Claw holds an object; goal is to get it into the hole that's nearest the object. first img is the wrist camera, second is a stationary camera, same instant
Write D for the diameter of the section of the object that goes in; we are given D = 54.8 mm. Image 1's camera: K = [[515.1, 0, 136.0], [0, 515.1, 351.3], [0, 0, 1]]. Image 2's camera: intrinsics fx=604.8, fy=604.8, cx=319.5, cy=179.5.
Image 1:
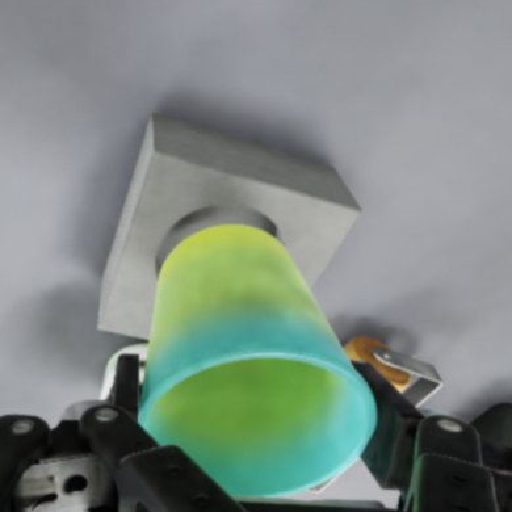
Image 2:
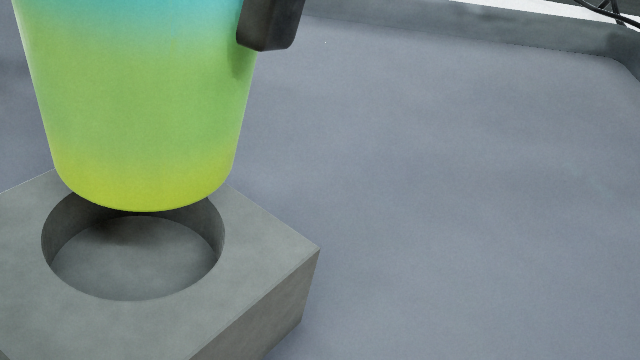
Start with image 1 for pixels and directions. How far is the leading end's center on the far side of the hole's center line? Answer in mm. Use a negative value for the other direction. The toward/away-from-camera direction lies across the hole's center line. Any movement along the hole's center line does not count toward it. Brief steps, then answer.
Image 1: leading end at [224, 281], hole at [219, 263]
Image 2: leading end at [146, 158], hole at [136, 231]
Let g be the gap along the axis, d the offset away from image 1's camera, and s the offset to the right in image 1
s ≈ 0.6 mm
In image 1 it looks 7.2 mm out along the axis: 0.57 g + 0.82 d = 7.2
In image 2 it looks 21.8 mm out along the axis: 0.7 g - 0.68 d - 0.22 s = 21.8
Solving: g = 23.8 mm, d = -7.8 mm
So: -7.8
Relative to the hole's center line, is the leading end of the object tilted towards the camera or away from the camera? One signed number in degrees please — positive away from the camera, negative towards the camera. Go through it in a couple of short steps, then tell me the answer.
If it were straight, the object would be seen about 36° from end-on
It's seen about 36° from end-on
Its tail end leans 36 - 36 = 0°
So: 0
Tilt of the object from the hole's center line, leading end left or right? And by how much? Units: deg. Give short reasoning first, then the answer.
Leading end at [224, 281]
50 mm back along its center line: [240, 373]
If it were straight, that would be at [244, 374]
The difference has a component of 2.9 px left
At about 3.24 px/mm, that's 2.9 / 3.24 = 0.9 mm
Its tail end leans asin(0.9 / 50) = 1° that way, so its leading end points right
So: 1° right
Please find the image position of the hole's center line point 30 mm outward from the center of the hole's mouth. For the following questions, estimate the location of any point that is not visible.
[228, 307]
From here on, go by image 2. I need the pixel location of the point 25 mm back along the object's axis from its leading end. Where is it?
[146, 86]
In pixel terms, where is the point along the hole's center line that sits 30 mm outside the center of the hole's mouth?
[136, 157]
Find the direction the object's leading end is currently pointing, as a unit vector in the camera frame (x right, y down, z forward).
[-0.17, 0.77, 0.62]
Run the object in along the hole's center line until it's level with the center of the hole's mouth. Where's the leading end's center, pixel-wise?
[146, 215]
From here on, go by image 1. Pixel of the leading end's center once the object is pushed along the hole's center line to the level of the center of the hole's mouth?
[218, 248]
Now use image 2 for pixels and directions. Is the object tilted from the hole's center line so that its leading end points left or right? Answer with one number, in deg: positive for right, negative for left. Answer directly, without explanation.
1
